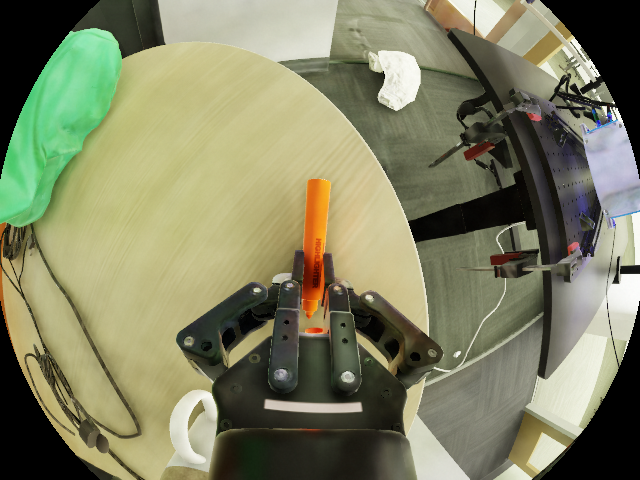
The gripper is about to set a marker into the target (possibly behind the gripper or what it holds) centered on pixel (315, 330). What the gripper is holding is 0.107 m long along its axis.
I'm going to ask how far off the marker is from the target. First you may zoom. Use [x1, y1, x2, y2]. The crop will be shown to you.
[250, 260, 350, 360]
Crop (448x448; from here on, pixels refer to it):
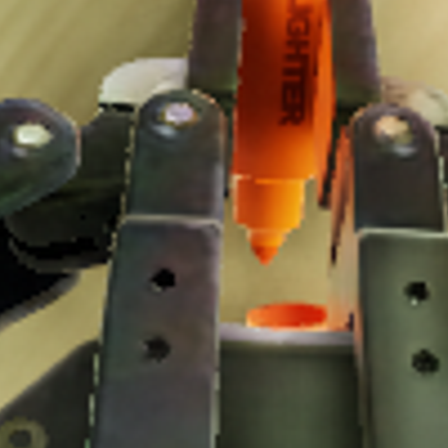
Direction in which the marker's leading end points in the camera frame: [-0.07, 1.00, 0.01]
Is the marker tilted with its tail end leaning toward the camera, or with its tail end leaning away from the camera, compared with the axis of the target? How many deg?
Toward, 5 degrees
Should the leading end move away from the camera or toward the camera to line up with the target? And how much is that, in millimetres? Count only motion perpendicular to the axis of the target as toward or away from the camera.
Hard to tell from this view: probably between 5 mm toward and 6 mm away. I'd look again from closer, or from another side.
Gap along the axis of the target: 9 mm
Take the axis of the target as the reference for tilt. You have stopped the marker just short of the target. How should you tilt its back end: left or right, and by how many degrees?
Left, 5°
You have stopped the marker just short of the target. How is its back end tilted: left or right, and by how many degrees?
Right, 5°
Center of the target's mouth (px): [291, 315]
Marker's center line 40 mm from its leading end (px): [279, 42]
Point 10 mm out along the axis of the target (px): [290, 261]
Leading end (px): [263, 267]
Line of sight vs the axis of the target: 71 degrees
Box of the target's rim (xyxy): [257, 304, 326, 326]
